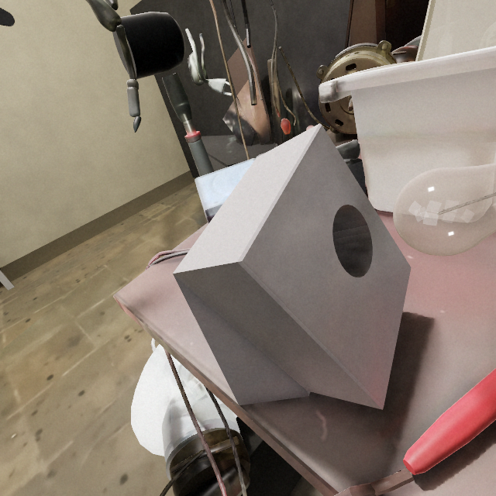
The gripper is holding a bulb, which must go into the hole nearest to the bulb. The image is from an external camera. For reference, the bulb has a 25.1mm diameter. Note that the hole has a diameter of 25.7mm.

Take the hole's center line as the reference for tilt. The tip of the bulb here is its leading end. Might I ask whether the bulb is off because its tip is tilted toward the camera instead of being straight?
No
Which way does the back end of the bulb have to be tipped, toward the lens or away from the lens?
Away from the lens
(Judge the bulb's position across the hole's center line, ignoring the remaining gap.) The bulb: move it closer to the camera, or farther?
Closer
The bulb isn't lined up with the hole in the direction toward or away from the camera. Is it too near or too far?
Too far
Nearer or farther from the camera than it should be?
farther
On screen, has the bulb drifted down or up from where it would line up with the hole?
Up
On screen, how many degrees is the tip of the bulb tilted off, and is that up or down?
7.6°, down
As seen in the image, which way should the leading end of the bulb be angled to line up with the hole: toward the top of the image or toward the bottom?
top
